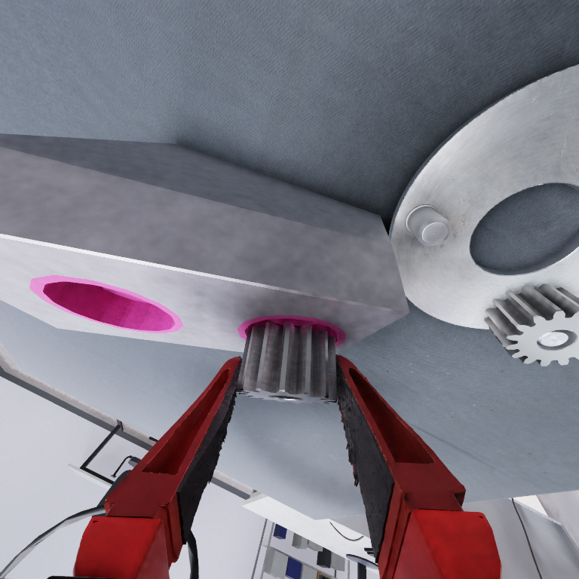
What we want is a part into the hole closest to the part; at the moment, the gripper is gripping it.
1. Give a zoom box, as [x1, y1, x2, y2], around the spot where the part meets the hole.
[200, 250, 400, 450]
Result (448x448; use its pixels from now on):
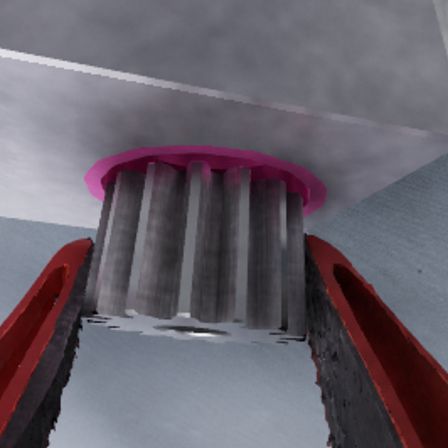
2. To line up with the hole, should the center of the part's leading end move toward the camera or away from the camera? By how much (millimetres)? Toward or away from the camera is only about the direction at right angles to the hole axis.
Away, 0.2 mm
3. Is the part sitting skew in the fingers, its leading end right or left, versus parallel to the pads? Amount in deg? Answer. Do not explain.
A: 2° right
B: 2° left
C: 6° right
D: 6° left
A
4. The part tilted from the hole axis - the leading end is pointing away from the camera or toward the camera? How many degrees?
Away, 1°
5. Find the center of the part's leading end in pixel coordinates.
[204, 199]
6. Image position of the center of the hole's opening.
[204, 195]
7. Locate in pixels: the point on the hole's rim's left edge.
[101, 188]
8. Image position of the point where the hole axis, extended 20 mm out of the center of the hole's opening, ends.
[198, 294]
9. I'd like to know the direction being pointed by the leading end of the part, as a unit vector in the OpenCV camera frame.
[0.08, -0.84, 0.54]
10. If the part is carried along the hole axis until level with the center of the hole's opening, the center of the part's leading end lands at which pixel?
[204, 195]
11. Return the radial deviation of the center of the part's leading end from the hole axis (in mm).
0.2 mm
